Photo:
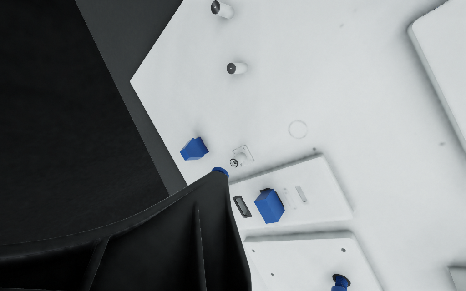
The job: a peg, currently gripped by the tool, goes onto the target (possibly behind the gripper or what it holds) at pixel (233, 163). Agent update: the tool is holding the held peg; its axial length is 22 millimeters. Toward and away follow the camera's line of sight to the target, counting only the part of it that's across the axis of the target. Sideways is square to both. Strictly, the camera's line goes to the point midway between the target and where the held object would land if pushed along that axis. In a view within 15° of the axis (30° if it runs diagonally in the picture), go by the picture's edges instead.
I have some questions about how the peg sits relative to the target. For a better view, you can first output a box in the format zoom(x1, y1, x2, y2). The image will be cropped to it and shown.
zoom(180, 110, 280, 210)
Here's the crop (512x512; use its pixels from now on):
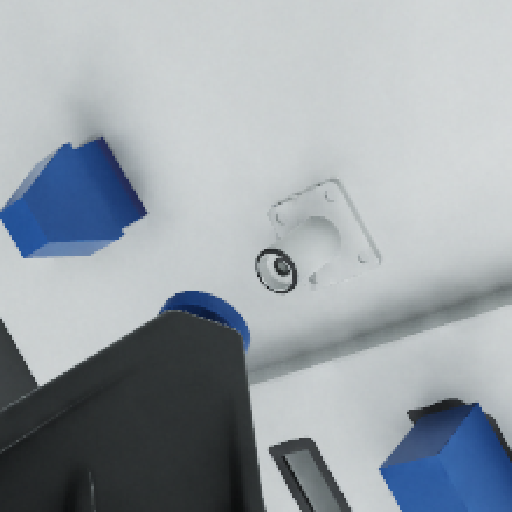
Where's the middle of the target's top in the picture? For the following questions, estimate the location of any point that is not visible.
[274, 272]
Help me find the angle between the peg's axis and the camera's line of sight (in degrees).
47°
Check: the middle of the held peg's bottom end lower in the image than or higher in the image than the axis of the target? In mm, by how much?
Lower, 0.4 mm
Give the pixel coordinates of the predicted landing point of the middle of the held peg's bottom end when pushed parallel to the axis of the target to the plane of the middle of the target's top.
[276, 273]
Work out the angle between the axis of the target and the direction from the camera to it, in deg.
42°
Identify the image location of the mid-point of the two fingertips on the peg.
[173, 348]
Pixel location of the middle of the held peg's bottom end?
[206, 326]
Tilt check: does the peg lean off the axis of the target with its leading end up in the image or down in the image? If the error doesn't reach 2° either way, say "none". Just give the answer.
Up
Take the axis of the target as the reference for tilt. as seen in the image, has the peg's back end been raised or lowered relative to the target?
it's been lowered.
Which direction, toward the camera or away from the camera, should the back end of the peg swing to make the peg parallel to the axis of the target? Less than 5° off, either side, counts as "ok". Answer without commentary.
ok
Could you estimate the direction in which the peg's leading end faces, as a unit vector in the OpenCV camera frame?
[0.31, -0.54, 0.79]
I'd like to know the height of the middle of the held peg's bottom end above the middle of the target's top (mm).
20.2 mm
